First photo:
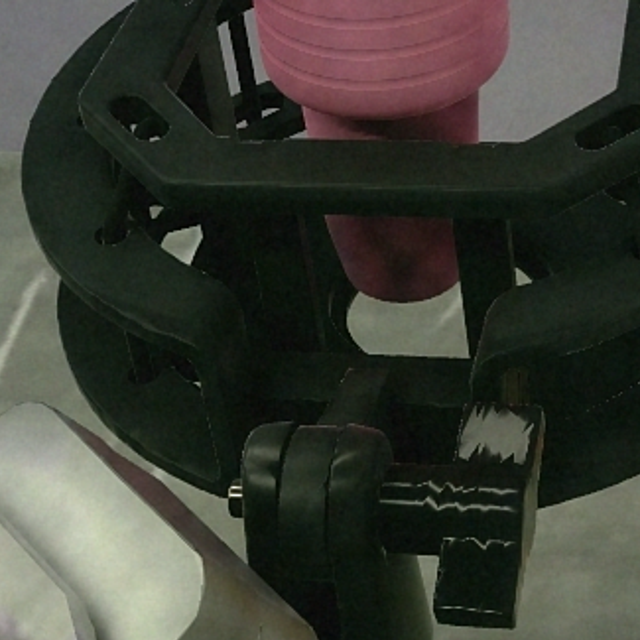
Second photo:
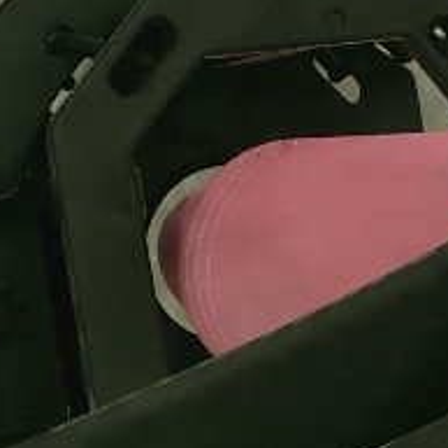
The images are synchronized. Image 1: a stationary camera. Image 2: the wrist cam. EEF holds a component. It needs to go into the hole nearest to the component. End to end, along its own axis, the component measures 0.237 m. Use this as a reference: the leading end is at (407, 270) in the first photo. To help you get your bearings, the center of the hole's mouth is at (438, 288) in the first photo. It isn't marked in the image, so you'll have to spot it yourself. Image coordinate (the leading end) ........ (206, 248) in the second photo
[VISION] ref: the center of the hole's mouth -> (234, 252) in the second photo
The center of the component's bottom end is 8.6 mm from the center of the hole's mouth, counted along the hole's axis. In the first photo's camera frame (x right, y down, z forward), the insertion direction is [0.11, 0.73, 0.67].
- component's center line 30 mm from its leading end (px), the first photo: (389, 86)
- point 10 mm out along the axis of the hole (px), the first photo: (432, 232)
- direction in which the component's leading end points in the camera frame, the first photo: [0.08, 0.74, 0.66]
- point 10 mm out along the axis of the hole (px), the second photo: (255, 255)
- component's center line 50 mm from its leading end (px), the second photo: (335, 270)
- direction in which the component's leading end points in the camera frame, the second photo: [-0.32, 0.00, 0.95]
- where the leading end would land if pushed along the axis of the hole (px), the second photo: (190, 246)
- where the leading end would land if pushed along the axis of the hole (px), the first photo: (413, 319)

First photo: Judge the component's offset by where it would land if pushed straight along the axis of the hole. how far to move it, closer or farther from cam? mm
farther, 6 mm

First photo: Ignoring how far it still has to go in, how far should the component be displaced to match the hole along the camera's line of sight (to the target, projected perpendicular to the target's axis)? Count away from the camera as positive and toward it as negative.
+6 mm

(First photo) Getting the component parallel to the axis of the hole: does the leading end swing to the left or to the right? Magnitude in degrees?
right, 1°

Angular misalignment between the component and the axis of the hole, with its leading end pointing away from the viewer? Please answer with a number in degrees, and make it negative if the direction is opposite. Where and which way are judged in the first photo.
-1

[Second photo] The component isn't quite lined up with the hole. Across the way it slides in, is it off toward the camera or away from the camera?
toward

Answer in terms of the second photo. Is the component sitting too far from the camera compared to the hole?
No
